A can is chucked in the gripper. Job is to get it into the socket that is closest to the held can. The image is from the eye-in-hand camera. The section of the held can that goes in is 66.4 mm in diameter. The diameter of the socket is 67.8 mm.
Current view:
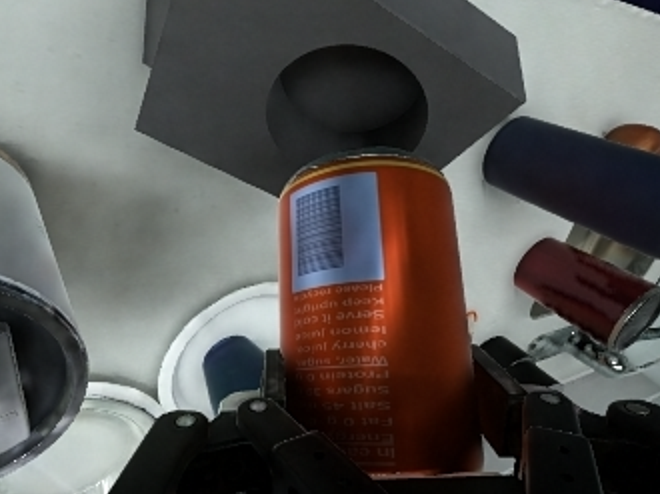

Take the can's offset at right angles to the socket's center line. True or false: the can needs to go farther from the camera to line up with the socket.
False

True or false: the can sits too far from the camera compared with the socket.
True

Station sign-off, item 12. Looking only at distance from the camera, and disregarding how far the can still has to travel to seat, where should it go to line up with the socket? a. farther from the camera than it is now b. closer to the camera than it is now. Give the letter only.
b

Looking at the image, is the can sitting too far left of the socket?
No

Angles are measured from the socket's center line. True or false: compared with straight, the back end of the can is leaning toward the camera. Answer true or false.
false

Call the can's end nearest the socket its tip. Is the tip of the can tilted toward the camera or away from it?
toward

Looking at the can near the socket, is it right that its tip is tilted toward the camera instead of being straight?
Yes

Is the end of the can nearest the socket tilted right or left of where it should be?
left

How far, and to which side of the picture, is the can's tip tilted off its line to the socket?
9.1° to the left

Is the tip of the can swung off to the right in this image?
No.
